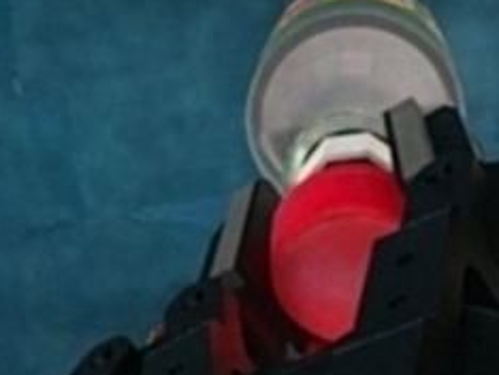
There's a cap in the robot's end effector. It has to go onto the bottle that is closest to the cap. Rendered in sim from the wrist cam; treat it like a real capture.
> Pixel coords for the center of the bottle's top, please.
[353, 203]
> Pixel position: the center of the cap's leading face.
[354, 236]
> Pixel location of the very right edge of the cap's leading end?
[435, 236]
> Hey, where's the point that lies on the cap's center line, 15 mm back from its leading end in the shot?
[355, 277]
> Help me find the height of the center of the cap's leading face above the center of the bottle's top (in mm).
29 mm
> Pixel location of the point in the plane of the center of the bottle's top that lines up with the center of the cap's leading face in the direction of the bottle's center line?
[355, 182]
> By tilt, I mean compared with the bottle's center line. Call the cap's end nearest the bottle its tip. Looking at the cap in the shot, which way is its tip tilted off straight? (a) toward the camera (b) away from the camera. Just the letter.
a
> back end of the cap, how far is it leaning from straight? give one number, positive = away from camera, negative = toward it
+6°
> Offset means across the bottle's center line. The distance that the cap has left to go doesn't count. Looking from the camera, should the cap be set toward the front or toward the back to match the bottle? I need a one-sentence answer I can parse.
It should be set toward the back.
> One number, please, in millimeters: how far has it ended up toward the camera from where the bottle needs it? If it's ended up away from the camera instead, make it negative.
+5 mm
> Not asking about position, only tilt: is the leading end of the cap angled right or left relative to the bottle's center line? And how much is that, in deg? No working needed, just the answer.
Left, 1°
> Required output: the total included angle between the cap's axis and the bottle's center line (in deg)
6°
